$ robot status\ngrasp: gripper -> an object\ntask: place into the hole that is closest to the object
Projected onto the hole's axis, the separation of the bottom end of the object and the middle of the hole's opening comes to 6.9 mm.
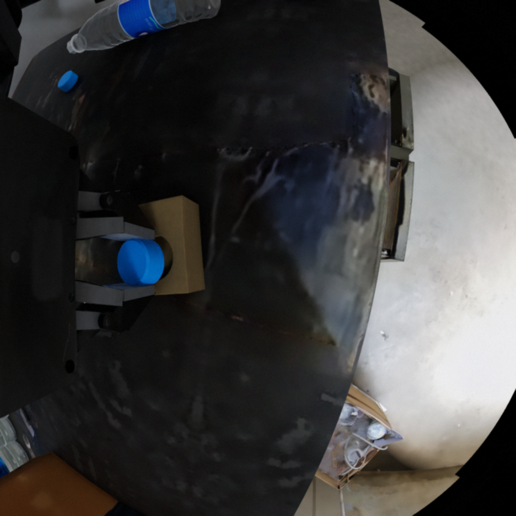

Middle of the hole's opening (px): (153, 257)
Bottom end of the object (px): (147, 262)
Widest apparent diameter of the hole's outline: 46 px
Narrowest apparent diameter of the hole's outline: 38 px
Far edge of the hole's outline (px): (135, 257)
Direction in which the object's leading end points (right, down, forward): [0.31, 0.01, 0.95]
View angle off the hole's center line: 33.1°
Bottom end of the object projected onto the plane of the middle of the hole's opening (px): (153, 262)

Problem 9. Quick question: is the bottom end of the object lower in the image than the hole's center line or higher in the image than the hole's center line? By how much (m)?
Lower, 0.0030 m

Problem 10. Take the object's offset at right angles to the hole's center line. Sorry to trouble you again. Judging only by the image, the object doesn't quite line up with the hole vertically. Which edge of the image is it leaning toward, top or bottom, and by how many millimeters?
Bottom, 3.0 mm

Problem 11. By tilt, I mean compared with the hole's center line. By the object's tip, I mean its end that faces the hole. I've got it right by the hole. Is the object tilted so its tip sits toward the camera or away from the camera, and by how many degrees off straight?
Tip toward the camera, 8.5°
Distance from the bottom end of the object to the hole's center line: 0.0030 m
